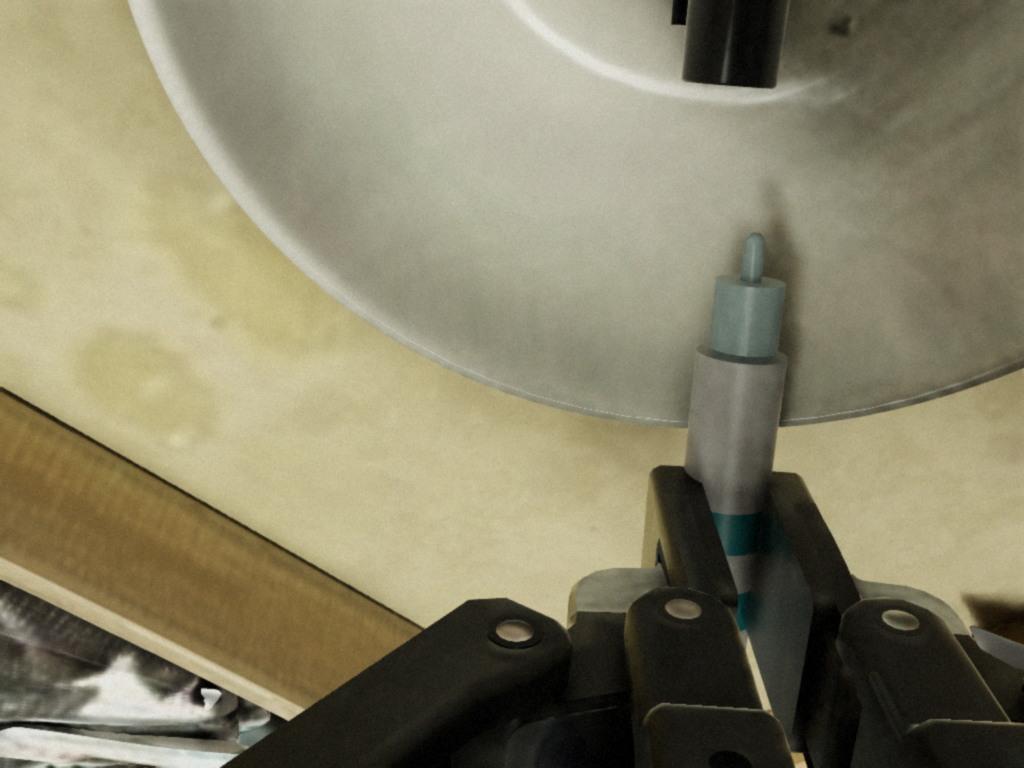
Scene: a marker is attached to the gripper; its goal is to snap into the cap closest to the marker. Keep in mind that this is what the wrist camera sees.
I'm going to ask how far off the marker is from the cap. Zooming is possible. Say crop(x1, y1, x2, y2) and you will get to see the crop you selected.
crop(450, 0, 970, 520)
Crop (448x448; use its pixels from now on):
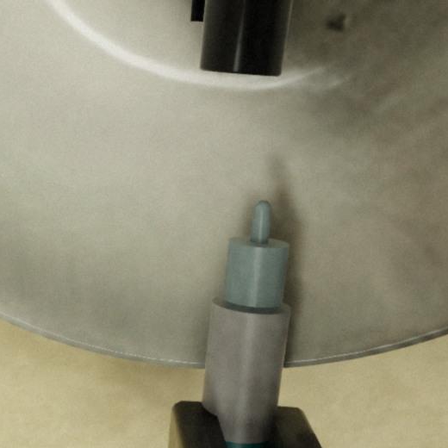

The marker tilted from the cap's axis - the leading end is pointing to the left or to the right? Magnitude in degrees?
left, 1°

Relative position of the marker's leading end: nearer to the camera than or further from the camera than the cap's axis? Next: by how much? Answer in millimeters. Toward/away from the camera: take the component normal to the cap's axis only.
Hard to tell from this view: probably between 9 mm nearer and 15 mm further. A closer look or another angle would help.

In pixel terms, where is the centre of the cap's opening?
(239, 73)

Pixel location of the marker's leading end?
(263, 199)

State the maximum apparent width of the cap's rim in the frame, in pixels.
72 px

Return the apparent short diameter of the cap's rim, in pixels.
1 px

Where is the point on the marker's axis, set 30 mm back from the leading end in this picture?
(242, 383)

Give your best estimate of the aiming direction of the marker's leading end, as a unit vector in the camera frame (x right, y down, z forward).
[0.06, -0.96, -0.27]

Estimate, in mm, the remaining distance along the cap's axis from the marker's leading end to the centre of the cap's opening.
19 mm

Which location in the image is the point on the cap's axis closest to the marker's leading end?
(225, 195)

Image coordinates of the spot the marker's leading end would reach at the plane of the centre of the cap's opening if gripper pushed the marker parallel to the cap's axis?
(280, 76)
